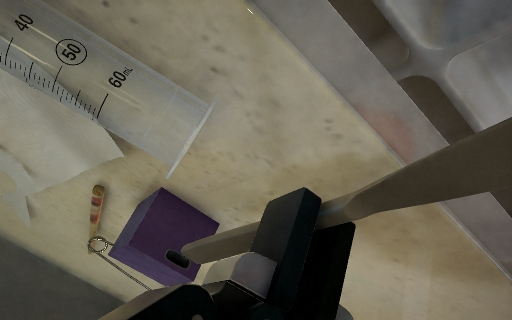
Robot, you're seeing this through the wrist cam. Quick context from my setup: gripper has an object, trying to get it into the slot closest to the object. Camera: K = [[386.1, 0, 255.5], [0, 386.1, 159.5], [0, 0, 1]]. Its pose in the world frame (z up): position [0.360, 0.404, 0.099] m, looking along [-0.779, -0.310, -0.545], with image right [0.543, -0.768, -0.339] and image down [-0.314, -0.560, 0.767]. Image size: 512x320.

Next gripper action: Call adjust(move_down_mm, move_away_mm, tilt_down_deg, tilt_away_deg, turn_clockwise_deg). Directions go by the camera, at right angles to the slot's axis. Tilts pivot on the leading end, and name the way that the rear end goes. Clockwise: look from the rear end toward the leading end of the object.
adjust(0.0, 5.5, 0, 0, 0)

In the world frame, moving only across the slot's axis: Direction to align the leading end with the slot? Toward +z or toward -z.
-z

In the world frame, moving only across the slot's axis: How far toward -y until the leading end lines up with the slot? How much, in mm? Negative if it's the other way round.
+4.0

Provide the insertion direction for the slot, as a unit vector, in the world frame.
[-1.00, 0.00, 0.00]

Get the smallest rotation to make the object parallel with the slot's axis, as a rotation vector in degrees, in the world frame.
[0, 0, 0]

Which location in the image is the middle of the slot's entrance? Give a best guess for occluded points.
(177, 259)

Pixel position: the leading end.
(190, 255)

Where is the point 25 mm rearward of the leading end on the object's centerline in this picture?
(211, 249)

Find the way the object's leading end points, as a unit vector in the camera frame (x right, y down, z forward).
[-0.54, 0.32, 0.78]

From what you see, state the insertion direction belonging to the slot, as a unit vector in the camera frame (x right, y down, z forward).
[-0.54, 0.31, 0.78]

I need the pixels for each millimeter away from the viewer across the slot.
1.6

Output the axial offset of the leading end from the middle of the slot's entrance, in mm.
30.7

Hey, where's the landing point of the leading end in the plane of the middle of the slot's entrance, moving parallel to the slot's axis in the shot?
(169, 261)

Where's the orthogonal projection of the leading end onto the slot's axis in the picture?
(199, 252)
